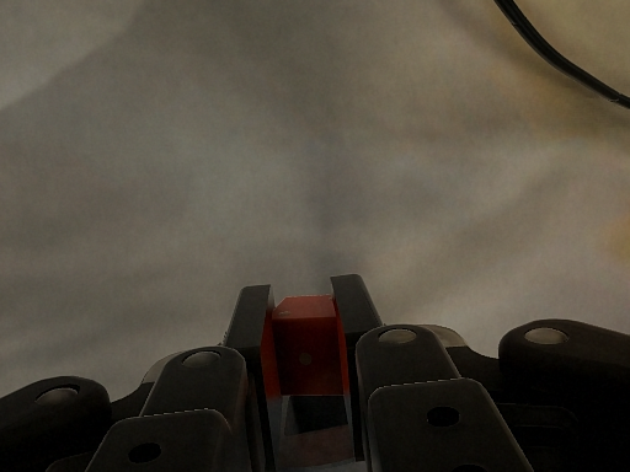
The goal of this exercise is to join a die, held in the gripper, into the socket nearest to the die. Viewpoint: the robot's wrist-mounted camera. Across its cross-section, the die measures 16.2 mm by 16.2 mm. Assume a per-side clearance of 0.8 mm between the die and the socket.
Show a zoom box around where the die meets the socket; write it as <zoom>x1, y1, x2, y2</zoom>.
<zoom>230, 240, 440, 450</zoom>
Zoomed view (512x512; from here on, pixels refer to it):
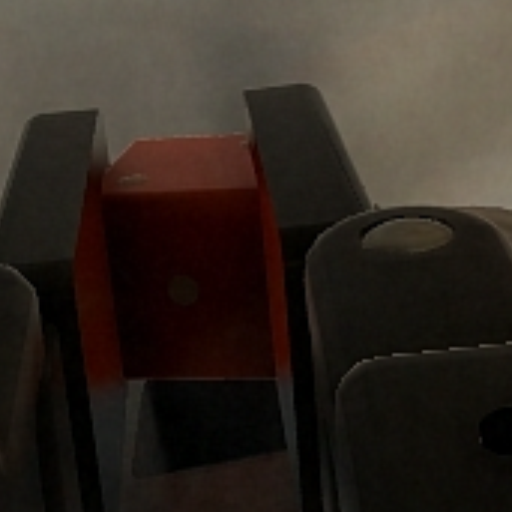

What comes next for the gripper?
Tilt the die's tail end 6° to the left, pivoting on its leading end. Twist it 12° anticlockwise, as seen from its tail end. Then guide it straight in.

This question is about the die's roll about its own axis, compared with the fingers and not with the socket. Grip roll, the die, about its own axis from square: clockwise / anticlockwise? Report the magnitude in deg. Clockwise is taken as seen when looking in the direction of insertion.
Clockwise, 15°

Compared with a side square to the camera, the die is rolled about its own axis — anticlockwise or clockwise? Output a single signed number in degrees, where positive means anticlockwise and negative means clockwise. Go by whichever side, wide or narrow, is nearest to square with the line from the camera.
-16
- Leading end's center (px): (217, 340)
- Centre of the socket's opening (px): (236, 406)
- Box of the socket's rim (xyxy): [128, 340, 344, 481]
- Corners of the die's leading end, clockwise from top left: (153, 303), (324, 300), (293, 384), (101, 384)
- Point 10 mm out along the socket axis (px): (211, 301)
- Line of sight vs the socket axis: 63°
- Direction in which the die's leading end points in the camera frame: [0.12, 0.97, 0.19]
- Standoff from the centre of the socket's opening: 6.4 mm
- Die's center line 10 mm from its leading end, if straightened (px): (191, 233)
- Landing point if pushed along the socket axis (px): (234, 408)
